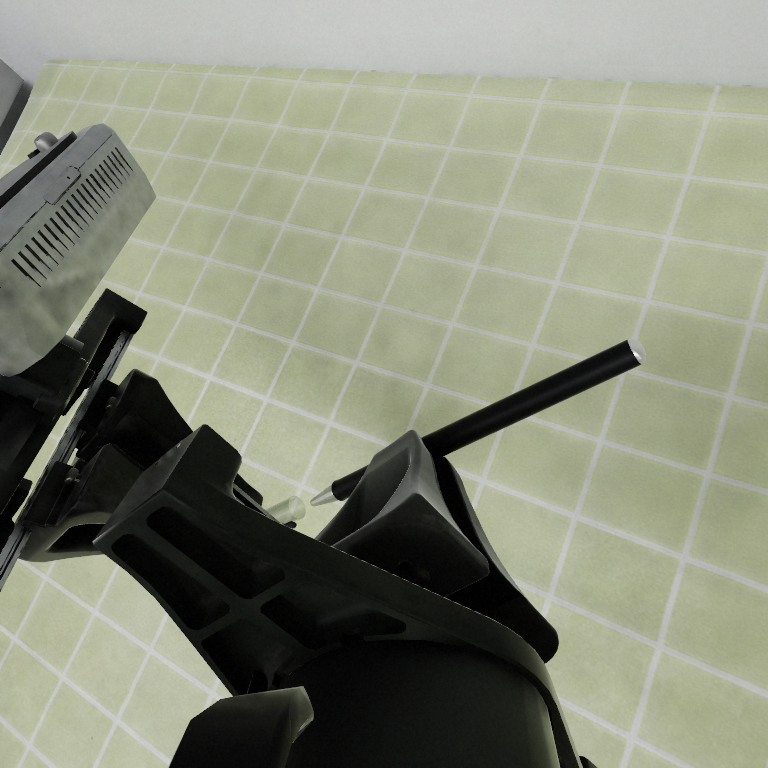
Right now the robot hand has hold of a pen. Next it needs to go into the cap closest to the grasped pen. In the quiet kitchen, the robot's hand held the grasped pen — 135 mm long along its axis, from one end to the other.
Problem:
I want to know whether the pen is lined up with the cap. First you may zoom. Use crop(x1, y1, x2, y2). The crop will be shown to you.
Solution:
crop(260, 430, 380, 550)
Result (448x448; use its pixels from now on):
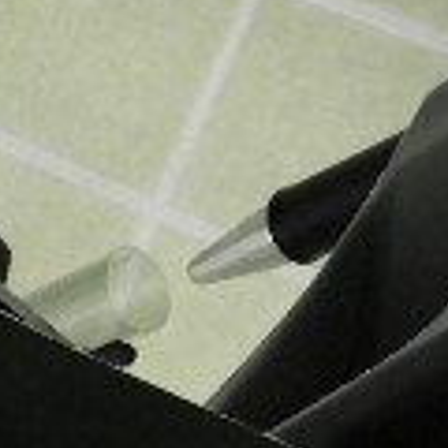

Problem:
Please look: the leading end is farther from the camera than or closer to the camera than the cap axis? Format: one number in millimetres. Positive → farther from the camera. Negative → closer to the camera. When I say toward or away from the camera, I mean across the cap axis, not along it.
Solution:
8

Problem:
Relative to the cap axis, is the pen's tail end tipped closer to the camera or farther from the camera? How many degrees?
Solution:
closer, 5 degrees

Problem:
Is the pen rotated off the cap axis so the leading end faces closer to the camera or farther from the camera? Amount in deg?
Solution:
farther, 5 degrees
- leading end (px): (196, 272)
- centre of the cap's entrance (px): (138, 289)
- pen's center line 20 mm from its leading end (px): (325, 212)
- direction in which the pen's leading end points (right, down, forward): [-0.74, 0.43, 0.52]
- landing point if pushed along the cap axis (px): (186, 277)
